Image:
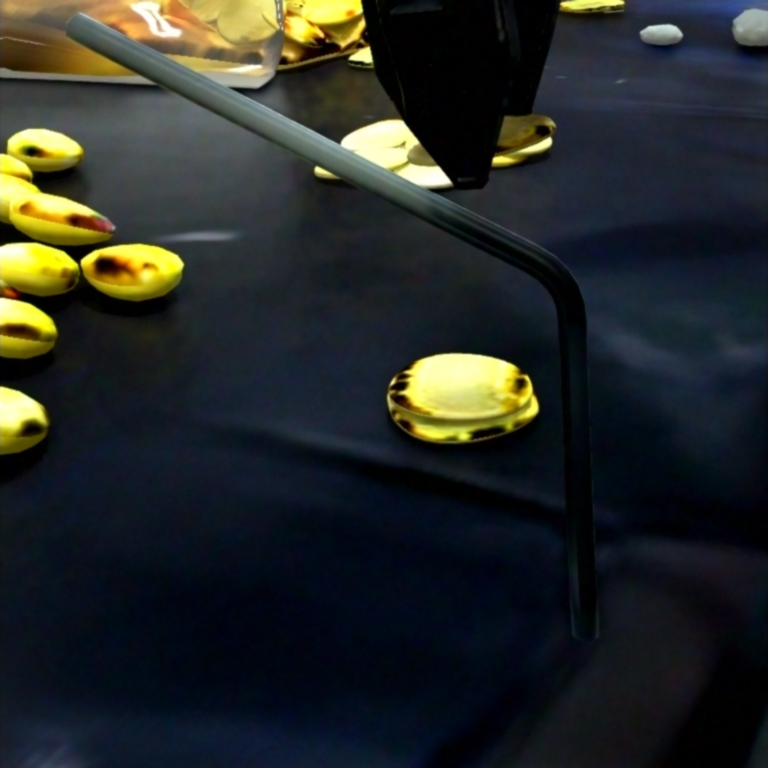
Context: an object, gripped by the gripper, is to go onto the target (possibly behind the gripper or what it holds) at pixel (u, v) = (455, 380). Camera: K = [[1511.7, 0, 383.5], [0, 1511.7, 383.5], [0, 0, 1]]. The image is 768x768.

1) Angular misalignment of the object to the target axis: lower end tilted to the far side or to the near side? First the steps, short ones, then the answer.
If it were straight, the object would be seen about 75° from end-on
It's seen about 78° from end-on
Its top leans 78 - 75 = 3° to the far side, so its lower end points to the near side
Final answer: Near side
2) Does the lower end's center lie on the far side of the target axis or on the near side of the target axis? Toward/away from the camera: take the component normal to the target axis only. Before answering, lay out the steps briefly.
Lower end at (482, 148), target at (455, 380)
Gap along the axis ≈ 53.0 mm
Pushed straight on, it lands at (482, 372)
Its miss has a component of 7.8 px to the far side
Scale that way ≈ 1.76 px/mm
Offset = 7.8 / 1.76 = 4.4 mm
Final answer: Far side
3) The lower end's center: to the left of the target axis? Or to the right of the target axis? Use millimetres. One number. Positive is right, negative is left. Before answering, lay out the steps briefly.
Lower end at (482, 148), target at (455, 380)
Gap along the axis ≈ 53.0 mm
Pushed straight on, it lands at (482, 372)
Its miss has a component of 27.9 px right
Scale that way ≈ 4.36 px/mm
Offset = 27.9 / 4.36 = 6.4 mm
Final answer: 6.4
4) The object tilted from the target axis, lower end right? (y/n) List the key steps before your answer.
Lower end at (482, 148)
10 mm back along its center line: (472, 103)
If it were straight, that would be at (481, 102)
The difference has a component of 9.3 px left
At about 4.68 px/mm, that's 9.3 / 4.68 = 2.0 mm
Its top leans asin(2.0 / 10) = 12° that way, so its lower end points right
Final answer: Yes
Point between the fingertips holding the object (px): (493, 160)
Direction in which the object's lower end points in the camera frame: [0.22, 0.91, 0.34]
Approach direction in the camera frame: [0.03, 0.91, 0.41]
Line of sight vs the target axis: 66°
